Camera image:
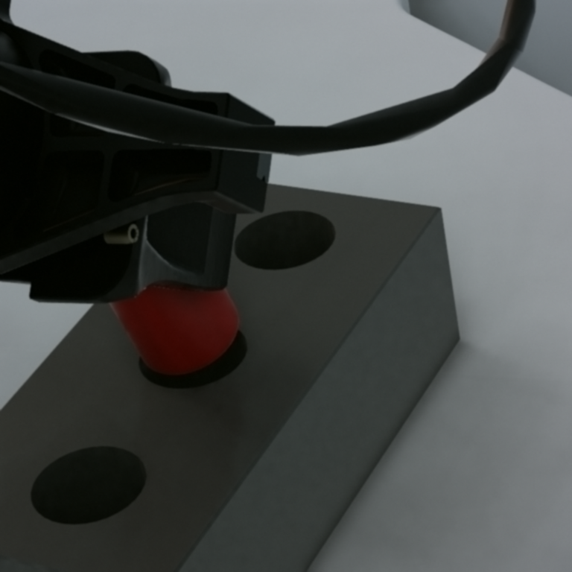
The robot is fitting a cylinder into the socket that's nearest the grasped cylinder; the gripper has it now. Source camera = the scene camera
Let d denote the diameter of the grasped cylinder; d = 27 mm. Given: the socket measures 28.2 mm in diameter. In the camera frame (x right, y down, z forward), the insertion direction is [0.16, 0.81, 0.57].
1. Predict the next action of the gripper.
Tilt the cylinder's rear end 12° to the right and 6° further from the camera, pivoting on its lower end. Move the cylinder 1 mm to the left. Then guide it straight in.
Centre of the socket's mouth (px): [193, 354]
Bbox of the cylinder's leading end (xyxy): [142, 298, 240, 377]
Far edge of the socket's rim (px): [185, 323]
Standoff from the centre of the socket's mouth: 5 mm
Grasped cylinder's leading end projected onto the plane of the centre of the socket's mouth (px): [195, 353]
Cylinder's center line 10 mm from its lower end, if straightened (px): [183, 305]
